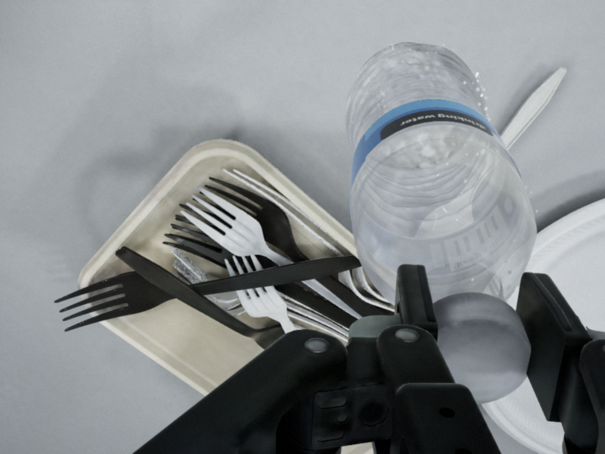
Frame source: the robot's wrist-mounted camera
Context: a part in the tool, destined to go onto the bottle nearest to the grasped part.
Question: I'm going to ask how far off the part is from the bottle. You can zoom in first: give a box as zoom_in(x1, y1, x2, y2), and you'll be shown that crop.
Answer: zoom_in(370, 284, 540, 454)
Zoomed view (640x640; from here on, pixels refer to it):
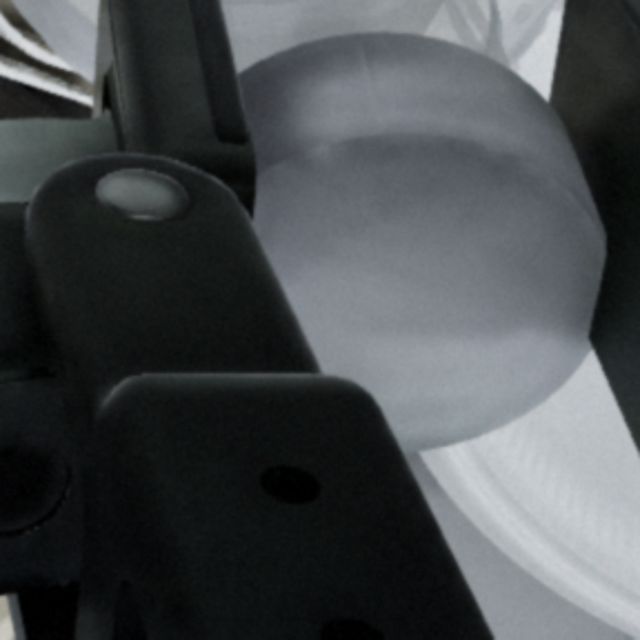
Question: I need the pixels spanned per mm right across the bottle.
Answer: 14.2
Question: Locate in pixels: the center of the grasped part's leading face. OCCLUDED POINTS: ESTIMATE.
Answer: (364, 190)
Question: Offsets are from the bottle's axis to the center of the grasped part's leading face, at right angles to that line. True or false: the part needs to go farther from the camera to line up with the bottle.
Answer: False
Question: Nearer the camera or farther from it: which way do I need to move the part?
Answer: Nearer the camera.
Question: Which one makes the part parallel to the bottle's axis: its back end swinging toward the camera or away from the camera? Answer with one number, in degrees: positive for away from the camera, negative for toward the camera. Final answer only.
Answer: 0
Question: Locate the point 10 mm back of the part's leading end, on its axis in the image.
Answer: (386, 284)
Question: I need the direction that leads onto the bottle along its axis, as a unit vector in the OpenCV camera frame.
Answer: [0.08, -0.49, 0.87]
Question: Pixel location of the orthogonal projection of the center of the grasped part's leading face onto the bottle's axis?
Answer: (350, 135)
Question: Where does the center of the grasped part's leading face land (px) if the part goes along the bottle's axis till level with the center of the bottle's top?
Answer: (362, 182)
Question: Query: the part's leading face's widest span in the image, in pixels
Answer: 417 px
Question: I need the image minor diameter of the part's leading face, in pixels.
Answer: 315 px
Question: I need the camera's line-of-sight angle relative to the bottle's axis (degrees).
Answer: 38°
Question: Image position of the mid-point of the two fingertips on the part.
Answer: (368, 62)
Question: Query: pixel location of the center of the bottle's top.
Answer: (348, 127)
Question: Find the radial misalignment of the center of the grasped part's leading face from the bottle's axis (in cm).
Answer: 0.5 cm
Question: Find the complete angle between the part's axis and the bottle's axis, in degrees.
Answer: 0°
